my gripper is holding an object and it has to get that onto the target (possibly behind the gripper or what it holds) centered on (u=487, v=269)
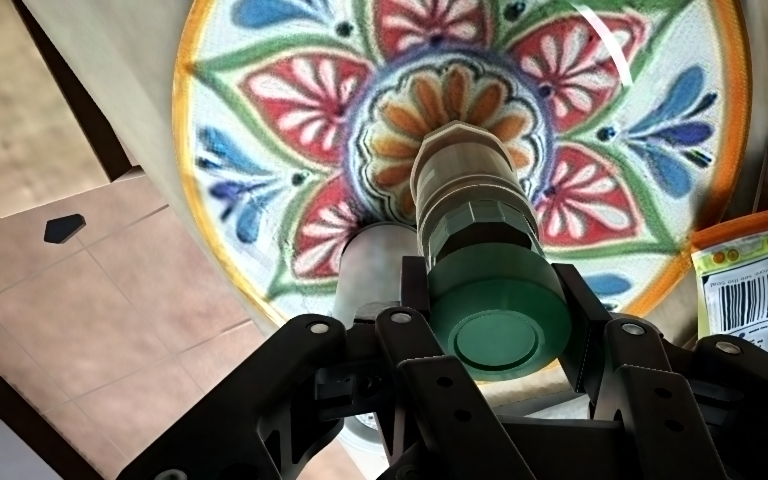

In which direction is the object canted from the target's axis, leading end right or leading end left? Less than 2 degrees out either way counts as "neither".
right
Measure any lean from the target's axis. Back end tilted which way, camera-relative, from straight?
Away from the camera.
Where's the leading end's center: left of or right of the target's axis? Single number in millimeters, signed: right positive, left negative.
-1
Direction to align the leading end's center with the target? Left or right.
right
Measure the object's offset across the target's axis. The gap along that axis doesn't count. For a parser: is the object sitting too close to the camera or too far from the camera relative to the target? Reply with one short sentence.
It is too far from the camera.
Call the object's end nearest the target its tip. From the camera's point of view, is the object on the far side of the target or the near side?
The far side
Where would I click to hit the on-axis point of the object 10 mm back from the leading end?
[492, 320]
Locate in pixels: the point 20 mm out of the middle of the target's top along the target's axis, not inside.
[497, 305]
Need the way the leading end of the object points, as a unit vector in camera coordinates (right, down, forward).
[0.06, -0.61, 0.79]
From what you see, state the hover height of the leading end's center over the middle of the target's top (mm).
7 mm
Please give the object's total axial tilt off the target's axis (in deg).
12 degrees
